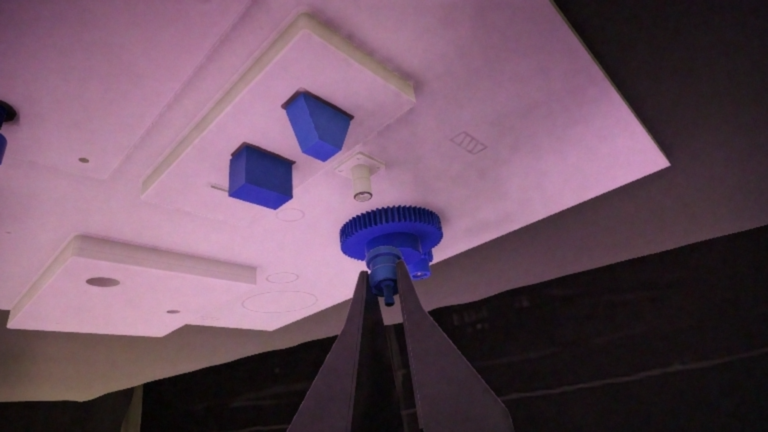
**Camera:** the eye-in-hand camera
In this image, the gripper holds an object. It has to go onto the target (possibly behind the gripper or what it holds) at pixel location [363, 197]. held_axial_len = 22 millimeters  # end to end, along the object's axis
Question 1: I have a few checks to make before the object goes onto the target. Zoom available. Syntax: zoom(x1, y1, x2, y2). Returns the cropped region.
zoom(300, 120, 520, 340)
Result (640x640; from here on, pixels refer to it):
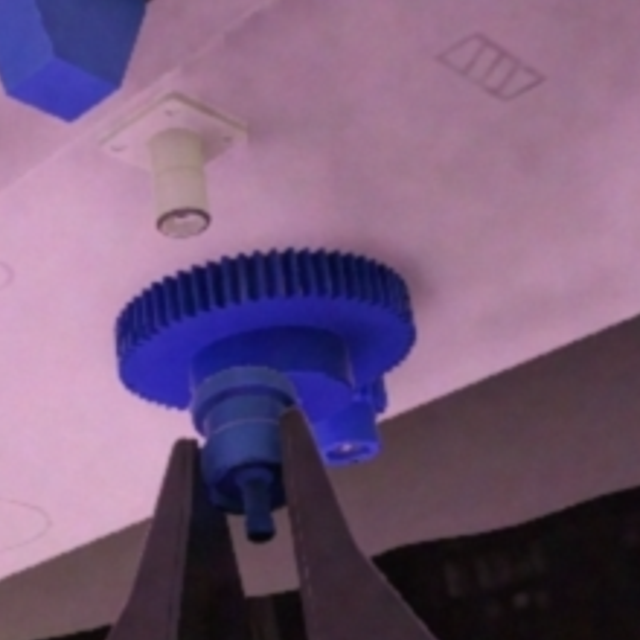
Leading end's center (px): x=243, y=397

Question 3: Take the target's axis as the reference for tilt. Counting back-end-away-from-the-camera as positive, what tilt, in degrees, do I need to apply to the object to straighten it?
16 degrees

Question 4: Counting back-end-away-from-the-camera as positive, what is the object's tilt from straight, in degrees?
-16 degrees
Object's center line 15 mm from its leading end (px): x=255, y=488
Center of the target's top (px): x=184, y=224
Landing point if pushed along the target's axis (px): x=217, y=203

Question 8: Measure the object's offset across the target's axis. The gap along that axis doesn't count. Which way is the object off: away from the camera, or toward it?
toward
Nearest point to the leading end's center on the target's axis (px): x=206, y=415
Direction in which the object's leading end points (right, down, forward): [-0.11, -0.73, 0.67]

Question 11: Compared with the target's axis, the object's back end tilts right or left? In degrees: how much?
0°
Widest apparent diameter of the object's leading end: 106 px
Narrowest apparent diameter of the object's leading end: 64 px
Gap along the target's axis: 31.2 mm
